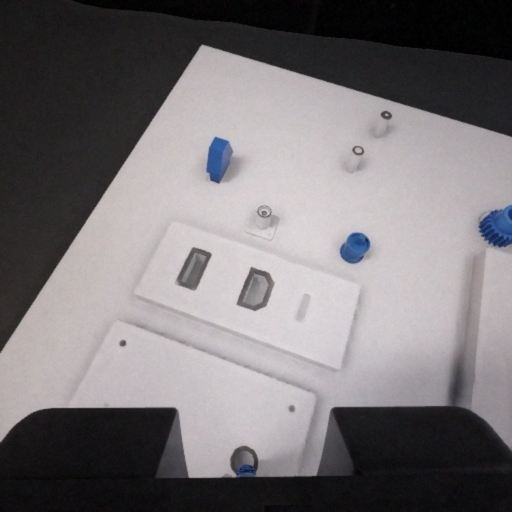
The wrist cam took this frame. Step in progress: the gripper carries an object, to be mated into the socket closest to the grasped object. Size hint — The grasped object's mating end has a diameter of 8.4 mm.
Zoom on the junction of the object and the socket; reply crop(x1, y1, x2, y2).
crop(190, 412, 290, 512)
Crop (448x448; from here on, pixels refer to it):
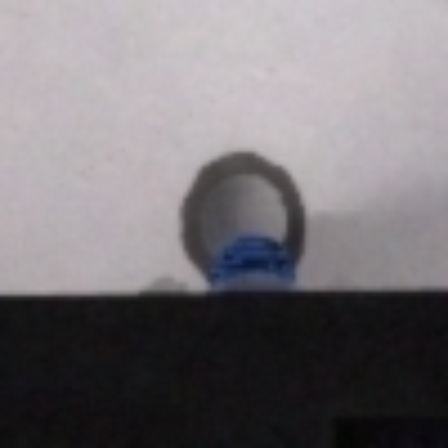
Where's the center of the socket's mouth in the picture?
(243, 222)
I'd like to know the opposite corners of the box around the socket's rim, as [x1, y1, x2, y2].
[199, 173, 286, 272]
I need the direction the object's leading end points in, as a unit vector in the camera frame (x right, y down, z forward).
[-0.03, 0.25, 0.97]
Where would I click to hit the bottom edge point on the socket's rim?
(242, 272)
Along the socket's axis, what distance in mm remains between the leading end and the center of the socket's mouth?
Can't tell exactly when looking along the axis: probably 0 to 18 mm. A side view would help.
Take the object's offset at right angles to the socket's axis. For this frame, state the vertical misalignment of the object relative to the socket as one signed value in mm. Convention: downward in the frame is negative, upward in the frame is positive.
-4.4 mm
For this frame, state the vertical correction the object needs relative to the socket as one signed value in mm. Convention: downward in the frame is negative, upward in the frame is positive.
+4.4 mm
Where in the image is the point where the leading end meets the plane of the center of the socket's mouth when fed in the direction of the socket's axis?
(249, 272)
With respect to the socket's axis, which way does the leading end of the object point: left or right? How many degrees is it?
Hard to tell from this view: probably between 25° left and 21° right. A closer look or another angle would help.
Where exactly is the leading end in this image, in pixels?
(252, 281)
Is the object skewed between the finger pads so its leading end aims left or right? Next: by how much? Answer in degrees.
Unclear from this view: somewhere between 36° left and 7° right. I'd look again from closer, or from another side.
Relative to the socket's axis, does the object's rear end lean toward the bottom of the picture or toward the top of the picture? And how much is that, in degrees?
Hard to tell from this view: probably between 0° and 40° down. I'd look again from closer, or from another side.
